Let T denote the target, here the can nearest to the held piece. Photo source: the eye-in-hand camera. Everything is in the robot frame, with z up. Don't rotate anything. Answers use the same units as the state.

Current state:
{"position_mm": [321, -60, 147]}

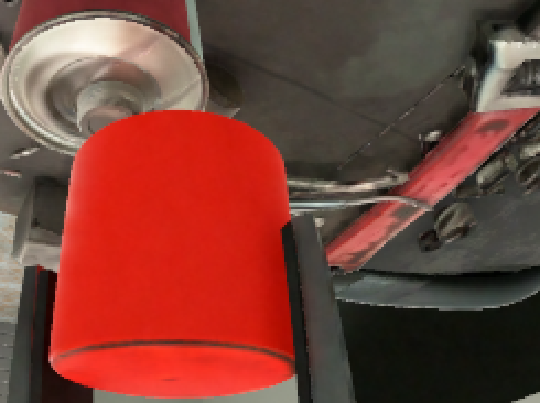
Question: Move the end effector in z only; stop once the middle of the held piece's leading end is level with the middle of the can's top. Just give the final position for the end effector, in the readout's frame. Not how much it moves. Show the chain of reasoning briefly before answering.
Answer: Now at [321, -60, 147]
Move by [0, 0, -32]
x: 321 + 0 = 321
y: -60 + 0 = -60
z: 147 - 32 = 115
Final answer: [321, -60, 115]
